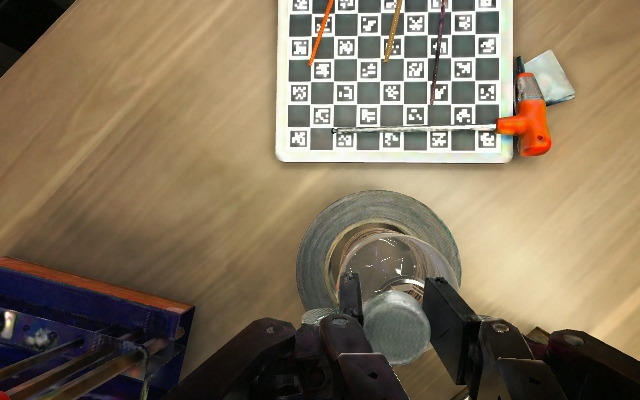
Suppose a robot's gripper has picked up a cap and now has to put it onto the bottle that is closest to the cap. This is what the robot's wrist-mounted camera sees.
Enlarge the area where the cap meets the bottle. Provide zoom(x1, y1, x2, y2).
zoom(310, 230, 480, 400)
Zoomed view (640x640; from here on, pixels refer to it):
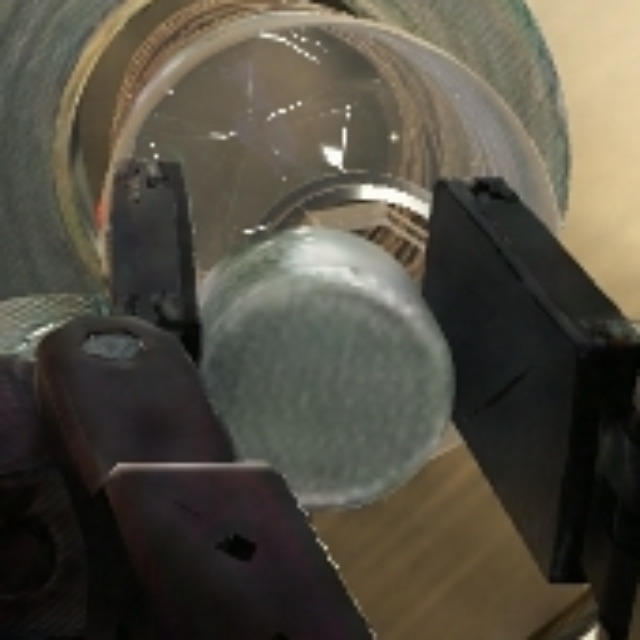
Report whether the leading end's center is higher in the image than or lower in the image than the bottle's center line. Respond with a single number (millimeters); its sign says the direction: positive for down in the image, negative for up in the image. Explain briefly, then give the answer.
Leading end at (305, 344), bottle at (368, 306)
Gap along the axis ≈ 14.8 mm
Pushed straight on, it lands at (293, 310)
Its miss has a component of 4.7 px down in the image
Scale that way ≈ 9.04 px/mm
Offset = 4.7 / 9.04 = 0.5 mm
=> 0.5
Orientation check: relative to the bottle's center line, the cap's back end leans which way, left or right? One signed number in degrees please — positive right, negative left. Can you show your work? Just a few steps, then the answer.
Leading end at (305, 344)
10 mm back along its center line: (324, 398)
If it were straight, that would be at (314, 370)
The difference has a component of 10.1 px right
At about 10.51 px/mm, that's 10.1 / 10.51 = 1.0 mm
Its back end leans asin(1.0 / 10) = 6° that way, so its leading end points left
=> 6
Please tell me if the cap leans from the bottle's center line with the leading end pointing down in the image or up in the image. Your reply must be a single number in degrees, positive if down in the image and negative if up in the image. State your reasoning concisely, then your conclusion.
Leading end at (305, 344)
10 mm back along its center line: (324, 398)
If it were straight, that would be at (314, 370)
The difference has a component of 28.8 px down in the image
At about 10.48 px/mm, that's 28.8 / 10.48 = 2.7 mm
Its back end leans asin(2.7 / 10) = 16° that way, so its leading end points up in the image
=> -16
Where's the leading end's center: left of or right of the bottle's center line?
Left
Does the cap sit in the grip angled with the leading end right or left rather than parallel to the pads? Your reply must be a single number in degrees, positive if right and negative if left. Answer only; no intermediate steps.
-1
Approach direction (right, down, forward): [0.08, 0.03, 1.00]
